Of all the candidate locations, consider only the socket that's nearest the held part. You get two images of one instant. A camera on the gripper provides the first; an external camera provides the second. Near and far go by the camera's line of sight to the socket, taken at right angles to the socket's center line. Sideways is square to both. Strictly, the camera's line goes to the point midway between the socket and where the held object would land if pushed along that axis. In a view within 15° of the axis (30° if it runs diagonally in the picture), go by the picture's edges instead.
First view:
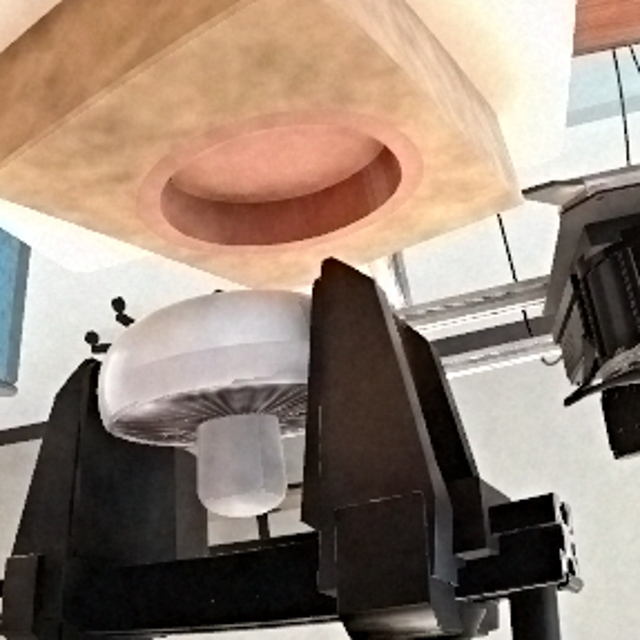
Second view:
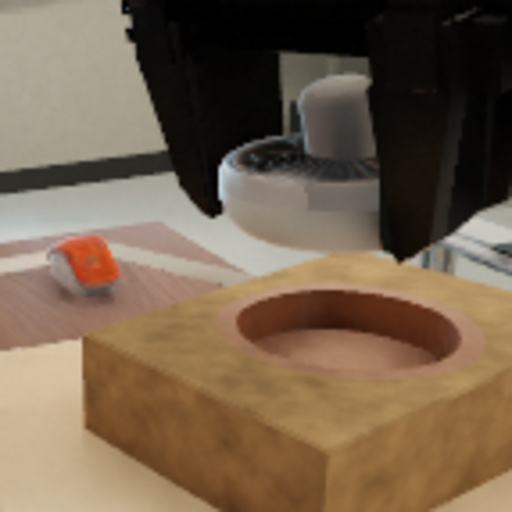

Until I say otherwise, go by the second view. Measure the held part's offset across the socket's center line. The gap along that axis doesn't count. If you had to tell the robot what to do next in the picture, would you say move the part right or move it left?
I'd say move it right.
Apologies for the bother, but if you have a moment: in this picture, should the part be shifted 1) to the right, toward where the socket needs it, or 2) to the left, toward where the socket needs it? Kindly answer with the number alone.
1
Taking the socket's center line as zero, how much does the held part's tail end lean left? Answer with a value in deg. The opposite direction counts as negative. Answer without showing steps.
1
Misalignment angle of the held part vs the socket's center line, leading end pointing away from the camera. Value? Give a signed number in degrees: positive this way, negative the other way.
1
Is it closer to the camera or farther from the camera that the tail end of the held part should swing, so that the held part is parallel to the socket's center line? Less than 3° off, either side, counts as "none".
none
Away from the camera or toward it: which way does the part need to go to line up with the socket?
away
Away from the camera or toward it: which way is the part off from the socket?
toward
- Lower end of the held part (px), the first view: [231, 322]
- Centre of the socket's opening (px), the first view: [282, 193]
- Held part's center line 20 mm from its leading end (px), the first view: [245, 436]
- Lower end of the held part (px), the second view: [335, 232]
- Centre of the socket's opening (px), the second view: [344, 326]
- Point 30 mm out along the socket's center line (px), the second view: [354, 202]
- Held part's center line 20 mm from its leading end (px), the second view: [340, 139]
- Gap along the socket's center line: 27.6 mm
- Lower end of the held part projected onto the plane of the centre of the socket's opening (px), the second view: [326, 350]
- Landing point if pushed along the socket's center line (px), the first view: [213, 183]
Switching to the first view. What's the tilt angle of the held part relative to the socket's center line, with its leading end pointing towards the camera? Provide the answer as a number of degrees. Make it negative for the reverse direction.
-1
